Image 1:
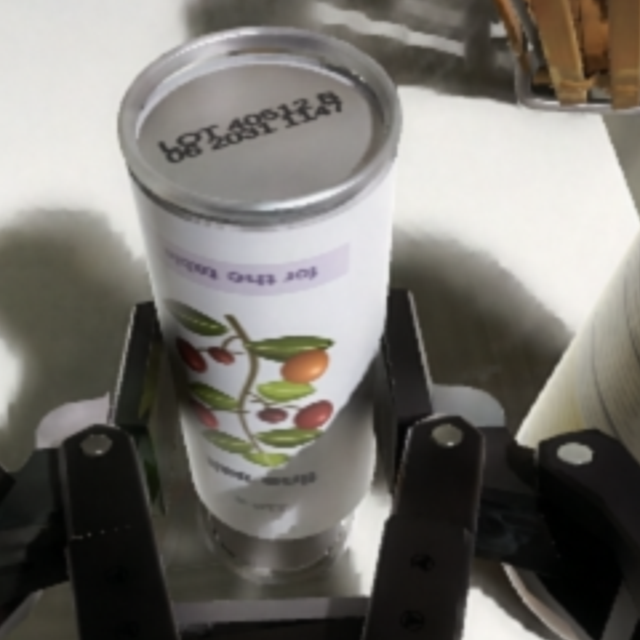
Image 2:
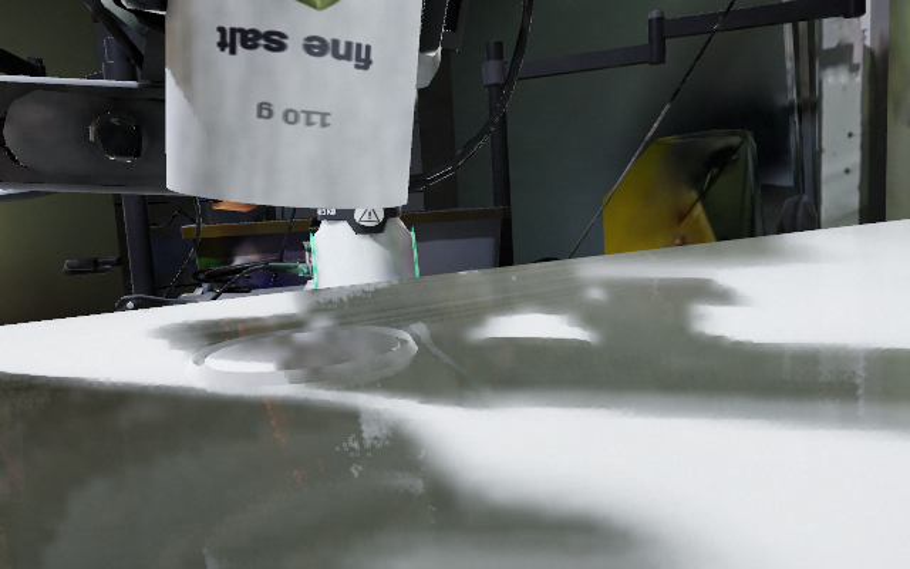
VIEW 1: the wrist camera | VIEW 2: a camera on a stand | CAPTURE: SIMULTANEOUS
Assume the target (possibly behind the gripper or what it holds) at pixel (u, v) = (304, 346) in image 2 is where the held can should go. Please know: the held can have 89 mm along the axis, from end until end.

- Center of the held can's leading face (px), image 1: [283, 459]
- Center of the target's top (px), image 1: [277, 504]
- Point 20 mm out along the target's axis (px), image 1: [282, 471]
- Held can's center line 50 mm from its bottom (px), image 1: [272, 303]
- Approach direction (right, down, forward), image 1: [-0.09, 0.40, 0.91]
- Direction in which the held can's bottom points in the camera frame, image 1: [0.01, 0.54, 0.84]
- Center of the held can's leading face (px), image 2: [291, 192]
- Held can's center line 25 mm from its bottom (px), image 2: [297, 42]
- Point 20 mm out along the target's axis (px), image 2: [295, 235]
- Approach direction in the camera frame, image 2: [0.06, 0.99, 0.12]
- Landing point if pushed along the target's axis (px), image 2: [305, 346]
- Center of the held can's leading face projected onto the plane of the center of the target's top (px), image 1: [277, 506]
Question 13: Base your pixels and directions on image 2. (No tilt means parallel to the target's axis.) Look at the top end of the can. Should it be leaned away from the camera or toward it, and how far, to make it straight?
Away from the camera, 8 degrees
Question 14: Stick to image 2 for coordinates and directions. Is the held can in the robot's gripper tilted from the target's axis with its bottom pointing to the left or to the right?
Left
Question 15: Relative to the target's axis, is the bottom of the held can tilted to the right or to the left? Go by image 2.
Left
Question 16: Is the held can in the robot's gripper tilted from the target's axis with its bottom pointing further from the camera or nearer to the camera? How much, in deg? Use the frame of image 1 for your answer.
Nearer, 8 deg
